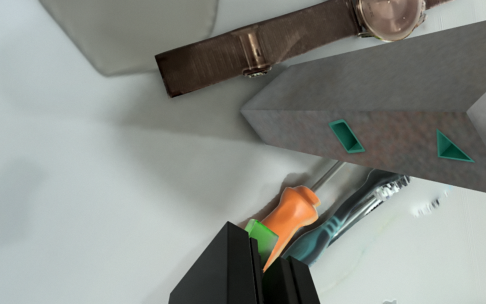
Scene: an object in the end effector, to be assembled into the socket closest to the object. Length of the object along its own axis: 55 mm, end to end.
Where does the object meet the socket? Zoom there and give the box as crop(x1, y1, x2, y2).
crop(190, 90, 380, 280)
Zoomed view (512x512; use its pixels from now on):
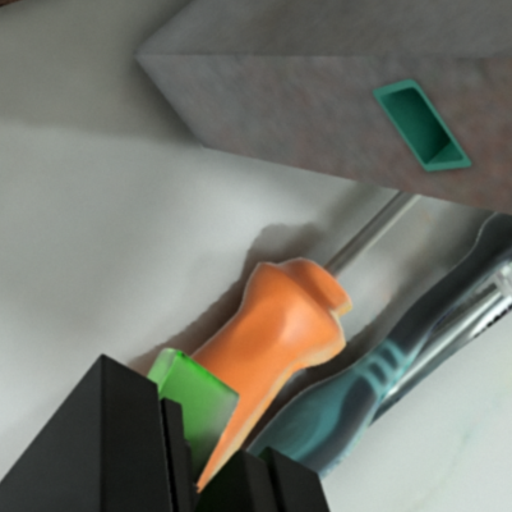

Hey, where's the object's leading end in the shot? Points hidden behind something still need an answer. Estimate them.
[203, 366]

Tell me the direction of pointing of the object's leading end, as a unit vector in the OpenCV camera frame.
[0.48, -0.84, 0.26]

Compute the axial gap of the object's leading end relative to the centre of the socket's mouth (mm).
36.1 mm

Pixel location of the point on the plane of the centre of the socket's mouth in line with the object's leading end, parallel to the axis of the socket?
[437, 147]

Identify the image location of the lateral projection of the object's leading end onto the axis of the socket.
[185, 346]

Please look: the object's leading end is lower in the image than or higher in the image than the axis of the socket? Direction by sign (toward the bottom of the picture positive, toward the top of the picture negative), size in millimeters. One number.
2.8

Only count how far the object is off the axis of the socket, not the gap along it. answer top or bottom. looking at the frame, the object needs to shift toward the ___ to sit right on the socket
top

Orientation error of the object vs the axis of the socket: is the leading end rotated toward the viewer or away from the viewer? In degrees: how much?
Away, 2 degrees

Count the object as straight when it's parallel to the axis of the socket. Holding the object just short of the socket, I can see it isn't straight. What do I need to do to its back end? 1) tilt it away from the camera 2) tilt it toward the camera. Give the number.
1

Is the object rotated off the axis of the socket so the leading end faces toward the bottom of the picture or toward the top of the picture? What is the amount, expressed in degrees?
Up, 19 degrees

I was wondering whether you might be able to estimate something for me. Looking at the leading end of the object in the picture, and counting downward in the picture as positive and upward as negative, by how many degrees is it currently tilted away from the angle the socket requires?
-19°
